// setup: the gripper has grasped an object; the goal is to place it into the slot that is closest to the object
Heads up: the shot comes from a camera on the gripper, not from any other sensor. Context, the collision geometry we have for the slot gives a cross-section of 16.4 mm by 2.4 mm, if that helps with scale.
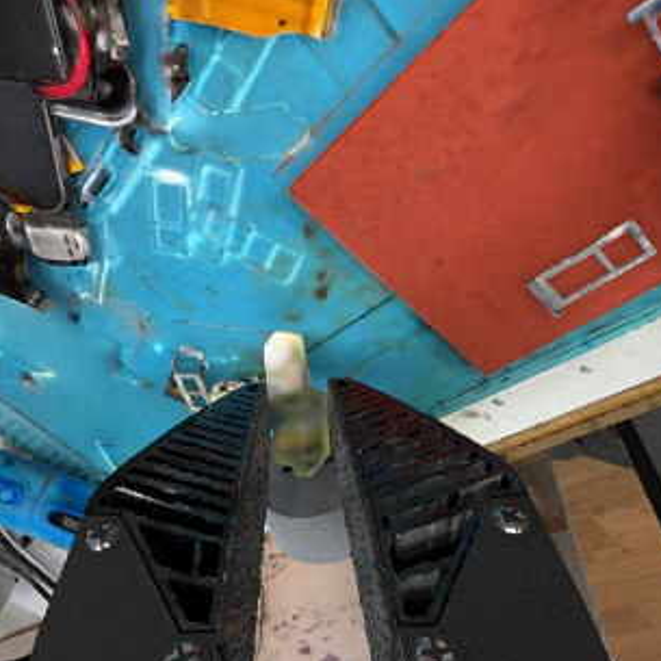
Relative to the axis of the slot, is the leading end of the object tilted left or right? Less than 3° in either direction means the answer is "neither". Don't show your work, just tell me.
left
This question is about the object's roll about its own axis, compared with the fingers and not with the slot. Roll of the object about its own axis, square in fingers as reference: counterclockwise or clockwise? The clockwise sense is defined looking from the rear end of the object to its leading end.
counterclockwise
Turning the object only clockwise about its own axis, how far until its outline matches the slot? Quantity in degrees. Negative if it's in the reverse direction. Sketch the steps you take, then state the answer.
Across its leading end, its midline runs from (296, 478) to (317, 473)
Matched to the slot, that would run from (296, 477) to (317, 474)
So it's rolled about 1° counterclockwise
=> 1
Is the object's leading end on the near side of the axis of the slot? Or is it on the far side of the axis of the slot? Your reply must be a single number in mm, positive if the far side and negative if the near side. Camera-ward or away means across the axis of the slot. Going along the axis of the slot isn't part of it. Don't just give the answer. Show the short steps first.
Leading end at (307, 476), slot at (308, 464)
Gap along the axis ≈ 1.0 mm
Pushed straight in, it lands at (307, 478)
Its miss has a component of 13.1 px to the near side
Scale that way ≈ 2.78 px/mm
Offset = 13.1 / 2.78 = 4.7 mm
=> -4.7
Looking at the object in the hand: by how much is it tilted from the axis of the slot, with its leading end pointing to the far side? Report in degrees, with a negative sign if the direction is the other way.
-6
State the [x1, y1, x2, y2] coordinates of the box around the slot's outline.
[281, 455, 336, 473]
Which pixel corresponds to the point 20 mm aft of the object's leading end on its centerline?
(293, 417)
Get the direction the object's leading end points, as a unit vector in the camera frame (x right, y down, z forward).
[0.20, 0.88, 0.43]
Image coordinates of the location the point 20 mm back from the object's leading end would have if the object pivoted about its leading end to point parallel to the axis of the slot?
(289, 424)
